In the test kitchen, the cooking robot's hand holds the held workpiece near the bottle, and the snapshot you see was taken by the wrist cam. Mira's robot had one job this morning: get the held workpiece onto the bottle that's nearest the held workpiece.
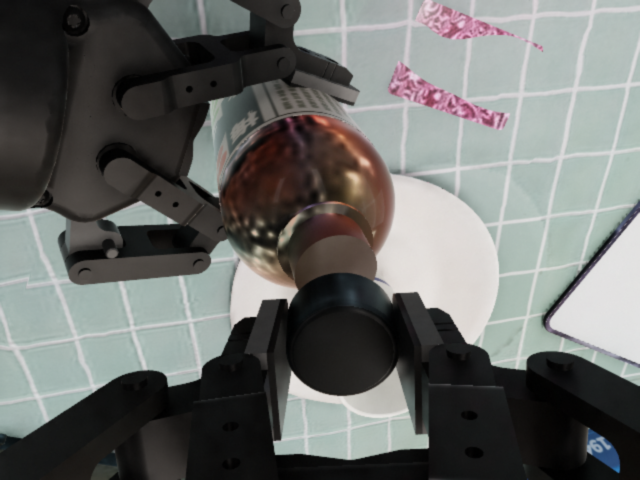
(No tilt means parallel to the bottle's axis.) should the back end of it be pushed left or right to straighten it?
right

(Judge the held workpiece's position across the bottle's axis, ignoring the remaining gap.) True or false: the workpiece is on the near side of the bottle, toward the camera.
False

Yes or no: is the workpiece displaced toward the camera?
No

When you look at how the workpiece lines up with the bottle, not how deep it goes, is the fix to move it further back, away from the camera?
No

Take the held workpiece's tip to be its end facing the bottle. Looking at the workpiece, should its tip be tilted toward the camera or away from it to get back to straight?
toward

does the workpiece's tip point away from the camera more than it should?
yes

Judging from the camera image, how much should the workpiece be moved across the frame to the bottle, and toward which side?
3.8 mm toward the right
